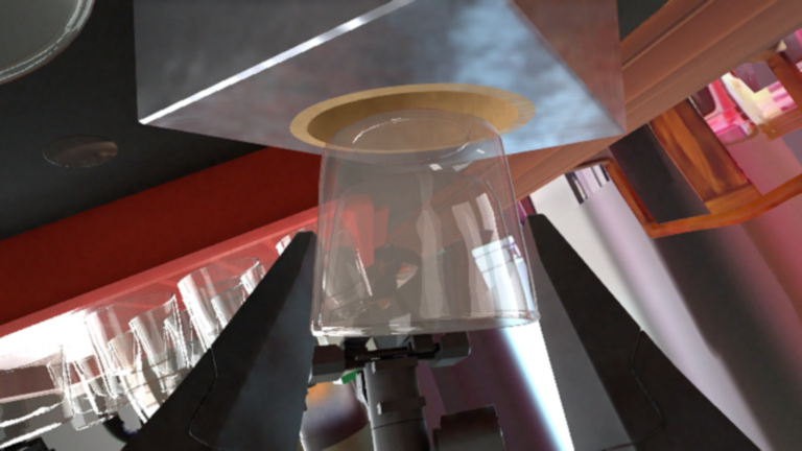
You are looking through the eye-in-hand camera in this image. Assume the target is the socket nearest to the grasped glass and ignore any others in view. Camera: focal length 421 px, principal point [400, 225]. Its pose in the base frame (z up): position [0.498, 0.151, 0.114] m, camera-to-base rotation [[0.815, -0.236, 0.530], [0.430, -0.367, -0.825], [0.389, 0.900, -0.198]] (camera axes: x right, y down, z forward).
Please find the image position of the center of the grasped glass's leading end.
[413, 141]
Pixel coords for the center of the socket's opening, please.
[412, 127]
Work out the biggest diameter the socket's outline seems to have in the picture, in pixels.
212 px
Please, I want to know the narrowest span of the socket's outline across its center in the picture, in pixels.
57 px
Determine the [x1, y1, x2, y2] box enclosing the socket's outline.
[306, 90, 518, 150]
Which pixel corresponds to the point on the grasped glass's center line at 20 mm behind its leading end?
[417, 215]
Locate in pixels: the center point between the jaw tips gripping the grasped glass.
[422, 228]
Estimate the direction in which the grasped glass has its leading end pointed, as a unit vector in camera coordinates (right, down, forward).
[-0.04, -0.98, 0.19]
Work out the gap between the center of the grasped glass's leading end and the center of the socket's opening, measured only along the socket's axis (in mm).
4.2 mm
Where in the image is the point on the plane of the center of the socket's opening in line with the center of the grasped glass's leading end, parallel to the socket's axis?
[412, 125]
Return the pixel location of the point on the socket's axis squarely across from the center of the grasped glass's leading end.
[413, 143]
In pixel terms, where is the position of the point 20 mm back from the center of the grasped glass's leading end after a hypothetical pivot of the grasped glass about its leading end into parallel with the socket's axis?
[418, 216]
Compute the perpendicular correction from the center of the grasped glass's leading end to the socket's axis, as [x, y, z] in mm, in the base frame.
[1.3, -2.1, -0.4]
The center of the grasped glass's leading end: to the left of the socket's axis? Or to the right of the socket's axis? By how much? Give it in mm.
Right, 0.1 mm
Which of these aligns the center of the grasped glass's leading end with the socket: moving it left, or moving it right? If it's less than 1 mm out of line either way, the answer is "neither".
neither
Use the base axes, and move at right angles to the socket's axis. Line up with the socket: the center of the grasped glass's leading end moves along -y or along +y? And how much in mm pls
-y, 2.1 mm
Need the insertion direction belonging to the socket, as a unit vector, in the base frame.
[0.20, 0.31, -0.93]
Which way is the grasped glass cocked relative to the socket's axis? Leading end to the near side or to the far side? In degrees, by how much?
Far side, 9°
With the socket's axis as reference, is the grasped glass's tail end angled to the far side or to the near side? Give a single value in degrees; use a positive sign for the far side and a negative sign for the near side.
-9
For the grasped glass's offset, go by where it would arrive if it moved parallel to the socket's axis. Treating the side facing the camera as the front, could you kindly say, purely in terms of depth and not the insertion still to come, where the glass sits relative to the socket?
In front of it
